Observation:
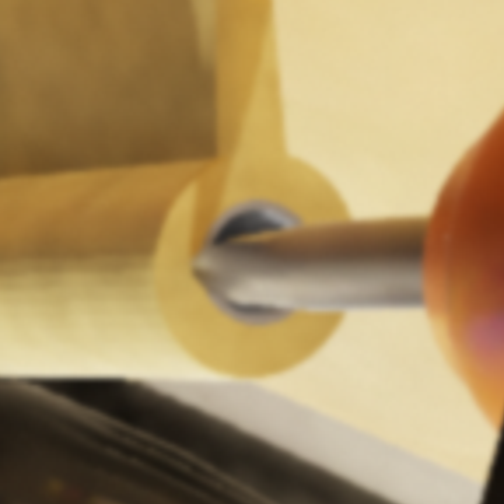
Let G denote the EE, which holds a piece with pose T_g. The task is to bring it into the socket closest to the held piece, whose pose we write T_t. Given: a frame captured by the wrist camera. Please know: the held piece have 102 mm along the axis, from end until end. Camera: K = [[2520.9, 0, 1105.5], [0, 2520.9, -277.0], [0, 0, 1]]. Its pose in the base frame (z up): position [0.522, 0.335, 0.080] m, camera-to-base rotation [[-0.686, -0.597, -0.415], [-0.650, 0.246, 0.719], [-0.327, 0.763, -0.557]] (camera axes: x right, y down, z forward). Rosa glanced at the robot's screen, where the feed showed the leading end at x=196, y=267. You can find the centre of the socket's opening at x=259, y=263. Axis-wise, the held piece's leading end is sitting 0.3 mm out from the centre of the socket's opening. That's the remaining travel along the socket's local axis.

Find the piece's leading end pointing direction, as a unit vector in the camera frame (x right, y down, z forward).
[-0.74, 0.14, 0.65]
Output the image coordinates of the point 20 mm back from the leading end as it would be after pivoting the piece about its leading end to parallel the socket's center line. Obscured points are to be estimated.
x=356, y=261
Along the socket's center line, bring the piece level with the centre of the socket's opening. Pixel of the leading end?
x=194, y=267
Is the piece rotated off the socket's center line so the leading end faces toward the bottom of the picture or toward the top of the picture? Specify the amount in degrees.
1° up
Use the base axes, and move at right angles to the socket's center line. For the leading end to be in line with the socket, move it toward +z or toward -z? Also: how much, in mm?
3 mm -z
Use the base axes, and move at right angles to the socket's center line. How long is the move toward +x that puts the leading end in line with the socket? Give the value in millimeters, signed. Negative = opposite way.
-4
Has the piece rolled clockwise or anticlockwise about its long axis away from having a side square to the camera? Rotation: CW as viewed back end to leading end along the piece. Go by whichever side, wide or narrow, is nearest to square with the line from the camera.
anticlockwise
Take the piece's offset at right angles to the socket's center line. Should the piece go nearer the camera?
No
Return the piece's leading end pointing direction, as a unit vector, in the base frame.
[0.15, 0.99, -0.01]
